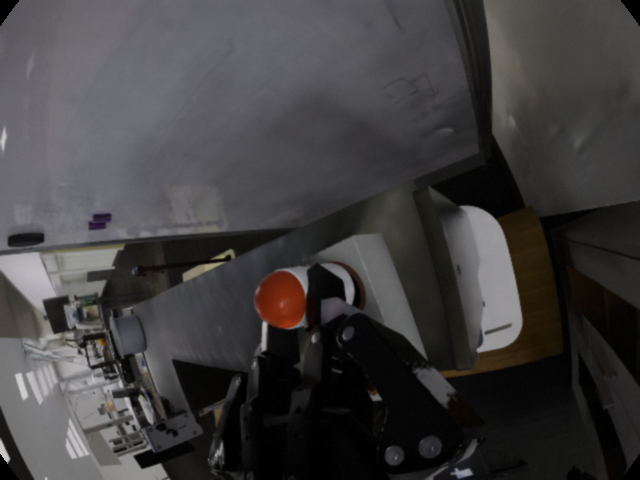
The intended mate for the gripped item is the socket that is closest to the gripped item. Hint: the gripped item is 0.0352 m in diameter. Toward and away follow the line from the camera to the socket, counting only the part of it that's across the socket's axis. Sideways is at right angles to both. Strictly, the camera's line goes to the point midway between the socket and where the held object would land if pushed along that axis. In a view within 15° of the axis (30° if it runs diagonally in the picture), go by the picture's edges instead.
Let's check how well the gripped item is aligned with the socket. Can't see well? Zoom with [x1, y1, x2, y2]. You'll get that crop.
[220, 190, 400, 370]
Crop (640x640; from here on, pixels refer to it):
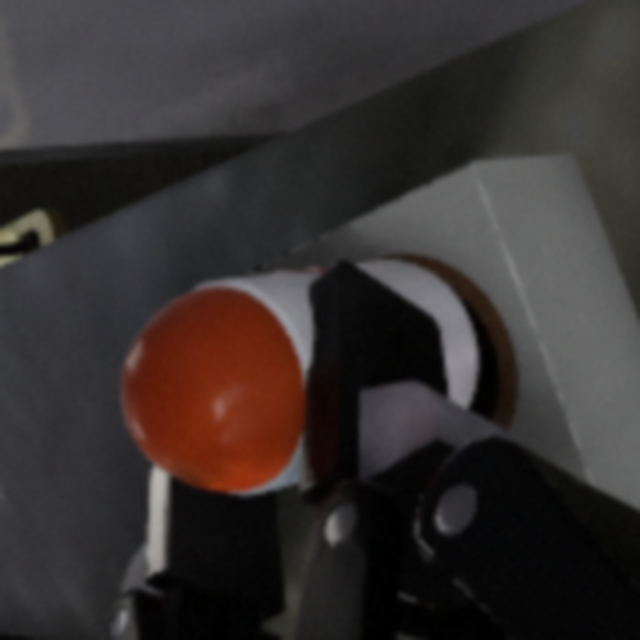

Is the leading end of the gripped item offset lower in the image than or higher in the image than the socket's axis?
higher

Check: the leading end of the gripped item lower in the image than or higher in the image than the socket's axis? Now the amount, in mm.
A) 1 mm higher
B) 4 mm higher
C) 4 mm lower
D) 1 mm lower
B

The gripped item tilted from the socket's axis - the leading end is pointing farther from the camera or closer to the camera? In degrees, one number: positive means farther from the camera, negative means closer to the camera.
+3.1

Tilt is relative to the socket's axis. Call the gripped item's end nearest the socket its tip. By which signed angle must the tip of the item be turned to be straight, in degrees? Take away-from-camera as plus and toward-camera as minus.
-3.1°

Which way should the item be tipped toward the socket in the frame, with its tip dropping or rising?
rising

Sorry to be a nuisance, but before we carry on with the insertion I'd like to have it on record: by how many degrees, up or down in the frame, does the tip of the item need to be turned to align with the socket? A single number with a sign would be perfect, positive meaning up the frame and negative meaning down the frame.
+4.7°

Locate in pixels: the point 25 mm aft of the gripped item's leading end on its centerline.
(314, 372)

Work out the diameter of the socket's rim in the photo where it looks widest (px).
194

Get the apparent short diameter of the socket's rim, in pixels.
159

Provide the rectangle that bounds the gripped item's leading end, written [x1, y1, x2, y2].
[321, 261, 482, 448]

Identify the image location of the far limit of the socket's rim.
(341, 397)

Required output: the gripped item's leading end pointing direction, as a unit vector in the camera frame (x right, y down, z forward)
[0.57, 0.05, 0.82]

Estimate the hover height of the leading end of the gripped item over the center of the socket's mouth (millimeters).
3

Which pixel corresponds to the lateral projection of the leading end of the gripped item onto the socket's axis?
(402, 374)

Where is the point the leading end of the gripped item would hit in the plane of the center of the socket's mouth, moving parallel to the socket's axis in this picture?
(407, 351)
